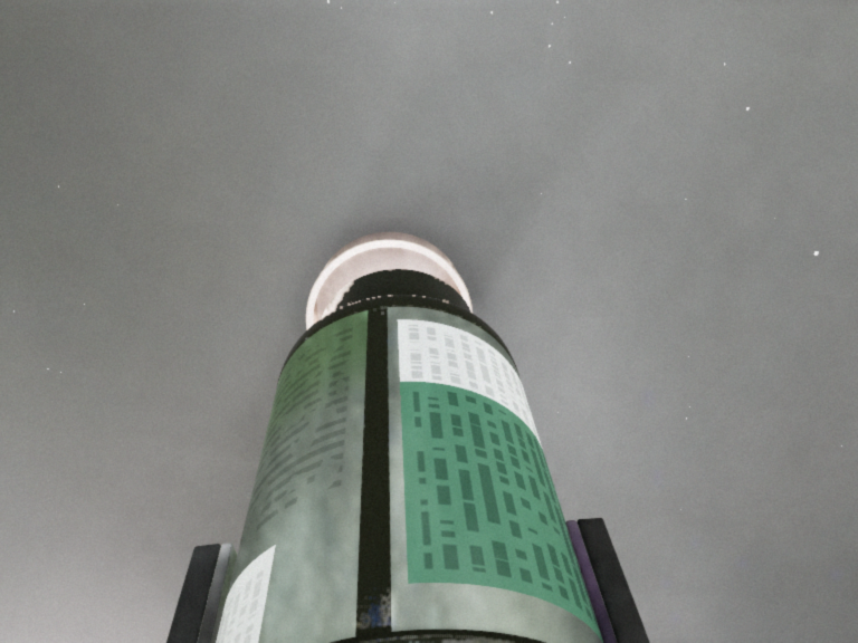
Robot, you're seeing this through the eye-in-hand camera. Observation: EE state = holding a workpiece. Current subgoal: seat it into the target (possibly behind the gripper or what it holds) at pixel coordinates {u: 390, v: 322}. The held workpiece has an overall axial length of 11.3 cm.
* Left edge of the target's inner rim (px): (312, 323)
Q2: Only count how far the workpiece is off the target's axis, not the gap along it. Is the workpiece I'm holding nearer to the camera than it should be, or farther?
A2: It's farther than it should be.
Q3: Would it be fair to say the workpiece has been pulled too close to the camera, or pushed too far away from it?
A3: pushed
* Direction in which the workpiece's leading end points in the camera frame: [-0.07, -0.55, 0.83]
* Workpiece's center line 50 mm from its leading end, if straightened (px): (399, 411)
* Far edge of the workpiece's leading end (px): (397, 396)
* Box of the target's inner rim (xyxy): [313, 247, 464, 390]
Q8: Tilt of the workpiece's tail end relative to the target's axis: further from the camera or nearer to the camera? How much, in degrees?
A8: Further, 15°
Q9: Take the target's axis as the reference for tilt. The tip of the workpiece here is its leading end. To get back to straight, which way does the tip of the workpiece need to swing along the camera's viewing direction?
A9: Away from the camera
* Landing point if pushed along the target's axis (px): (397, 328)
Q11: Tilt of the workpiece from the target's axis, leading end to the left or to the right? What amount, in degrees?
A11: Left, 1°
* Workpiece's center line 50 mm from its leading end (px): (402, 459)
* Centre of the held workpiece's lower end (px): (397, 337)
